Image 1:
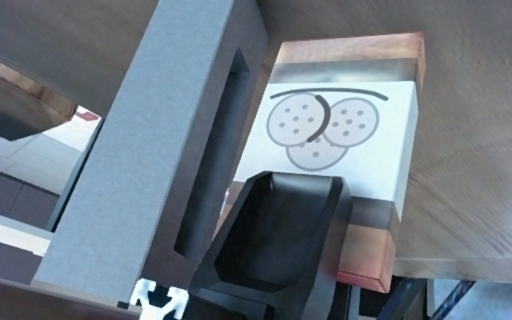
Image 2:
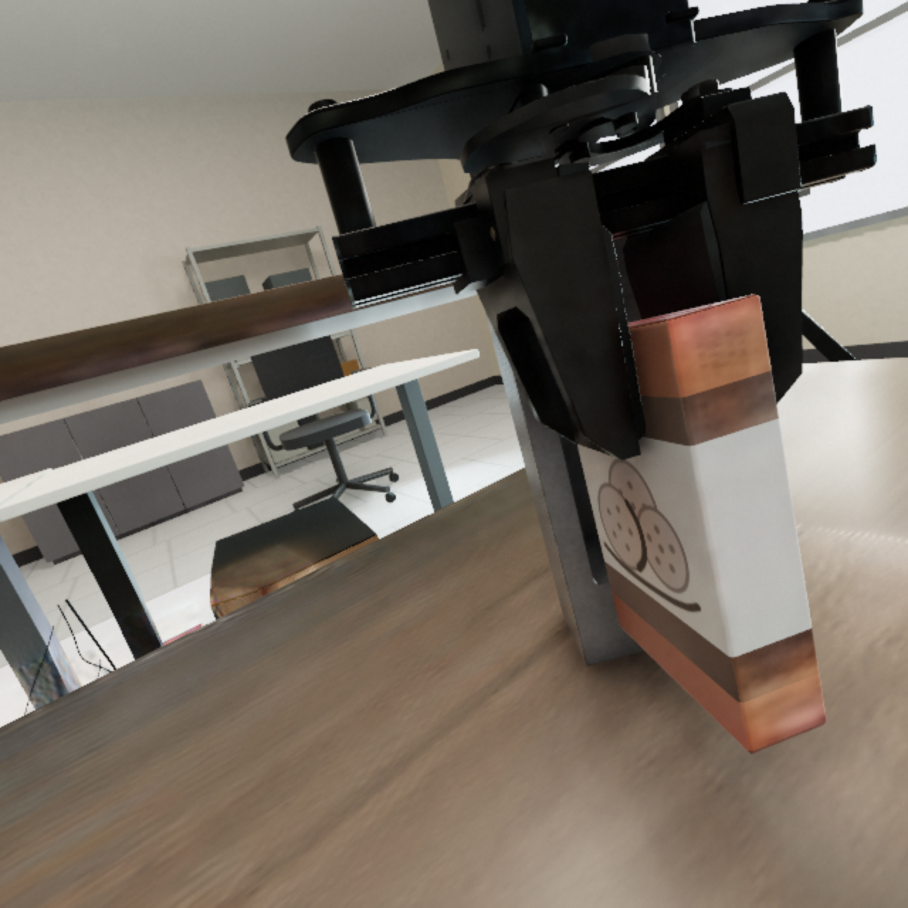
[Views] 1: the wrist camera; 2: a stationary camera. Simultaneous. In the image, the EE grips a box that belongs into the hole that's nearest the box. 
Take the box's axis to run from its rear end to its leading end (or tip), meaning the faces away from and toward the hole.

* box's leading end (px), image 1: [259, 141]
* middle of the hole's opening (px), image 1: [218, 146]
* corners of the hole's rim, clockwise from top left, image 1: [237, 43], [250, 73], [196, 263], [172, 250]
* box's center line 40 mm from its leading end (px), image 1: [383, 149]
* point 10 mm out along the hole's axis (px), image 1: [245, 148]
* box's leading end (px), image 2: [616, 485]
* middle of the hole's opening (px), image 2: [595, 457]
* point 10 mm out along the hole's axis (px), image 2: [608, 467]
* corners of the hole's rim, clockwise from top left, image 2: [533, 327], [597, 309], [650, 571], [594, 586]
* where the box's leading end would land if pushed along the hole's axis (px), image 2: [598, 468]
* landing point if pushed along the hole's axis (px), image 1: [220, 138]

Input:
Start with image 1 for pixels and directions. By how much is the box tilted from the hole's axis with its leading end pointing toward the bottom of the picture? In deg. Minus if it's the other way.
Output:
0

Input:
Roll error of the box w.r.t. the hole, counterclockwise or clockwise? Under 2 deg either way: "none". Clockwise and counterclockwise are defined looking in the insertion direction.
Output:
none

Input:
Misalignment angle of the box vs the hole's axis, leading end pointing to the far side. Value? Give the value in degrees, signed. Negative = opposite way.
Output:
9

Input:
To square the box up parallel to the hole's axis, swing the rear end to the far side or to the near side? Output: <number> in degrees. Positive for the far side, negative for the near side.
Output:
9

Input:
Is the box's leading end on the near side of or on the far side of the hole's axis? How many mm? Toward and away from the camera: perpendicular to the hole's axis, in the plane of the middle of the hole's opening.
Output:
far side, 2 mm

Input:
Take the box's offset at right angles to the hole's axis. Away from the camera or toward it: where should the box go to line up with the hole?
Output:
Toward it

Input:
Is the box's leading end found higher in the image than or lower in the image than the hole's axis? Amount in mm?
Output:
higher, 3 mm

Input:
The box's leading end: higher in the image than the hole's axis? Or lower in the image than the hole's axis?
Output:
higher
